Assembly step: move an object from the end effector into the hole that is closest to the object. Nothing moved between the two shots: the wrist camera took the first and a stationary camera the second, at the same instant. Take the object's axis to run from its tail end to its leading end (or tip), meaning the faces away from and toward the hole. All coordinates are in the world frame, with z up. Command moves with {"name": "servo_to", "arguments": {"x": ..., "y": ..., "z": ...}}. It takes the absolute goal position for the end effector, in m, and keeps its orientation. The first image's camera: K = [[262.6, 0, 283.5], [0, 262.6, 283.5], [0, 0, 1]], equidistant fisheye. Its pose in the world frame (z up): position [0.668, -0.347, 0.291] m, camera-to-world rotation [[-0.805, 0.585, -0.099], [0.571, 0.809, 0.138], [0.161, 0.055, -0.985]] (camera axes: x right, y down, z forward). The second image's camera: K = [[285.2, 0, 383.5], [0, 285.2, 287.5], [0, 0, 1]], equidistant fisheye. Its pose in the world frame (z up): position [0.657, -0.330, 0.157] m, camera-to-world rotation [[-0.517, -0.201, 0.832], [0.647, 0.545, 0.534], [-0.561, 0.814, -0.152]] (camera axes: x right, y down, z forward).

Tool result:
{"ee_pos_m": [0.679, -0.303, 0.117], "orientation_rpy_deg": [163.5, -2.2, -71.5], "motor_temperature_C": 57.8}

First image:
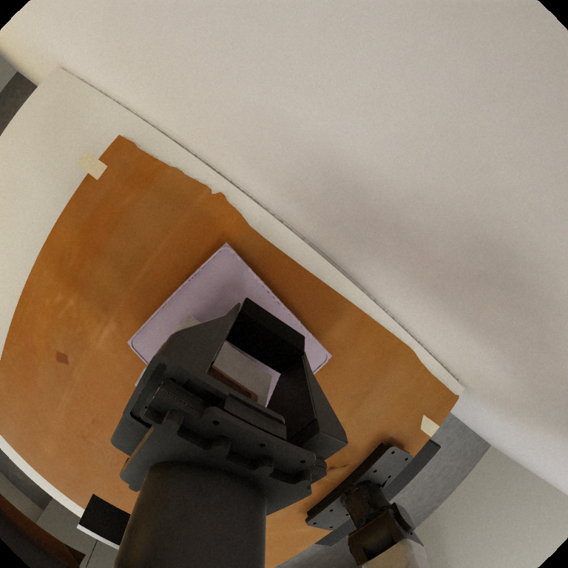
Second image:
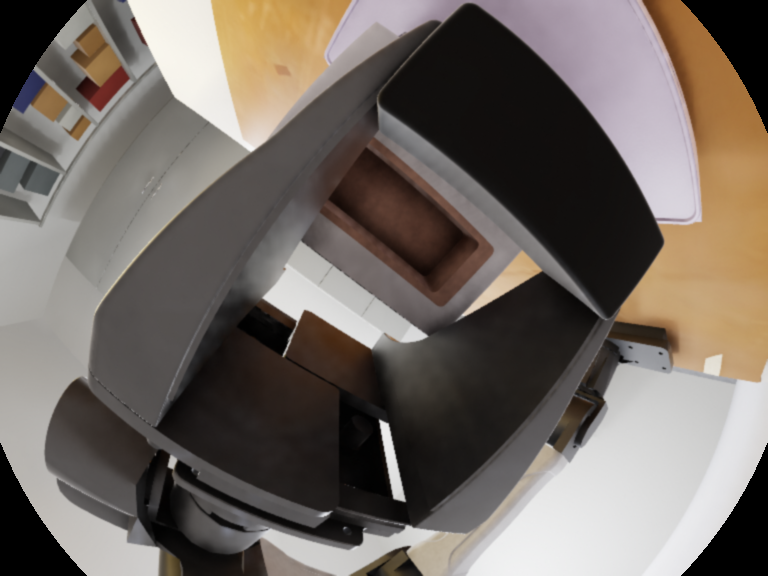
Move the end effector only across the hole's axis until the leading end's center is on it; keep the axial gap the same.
{"name": "servo_to", "arguments": {"x": 0.690, "y": -0.306, "z": 0.138}}

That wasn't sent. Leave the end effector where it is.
{"name": "servo_to", "arguments": {"x": 0.679, "y": -0.303, "z": 0.117}}
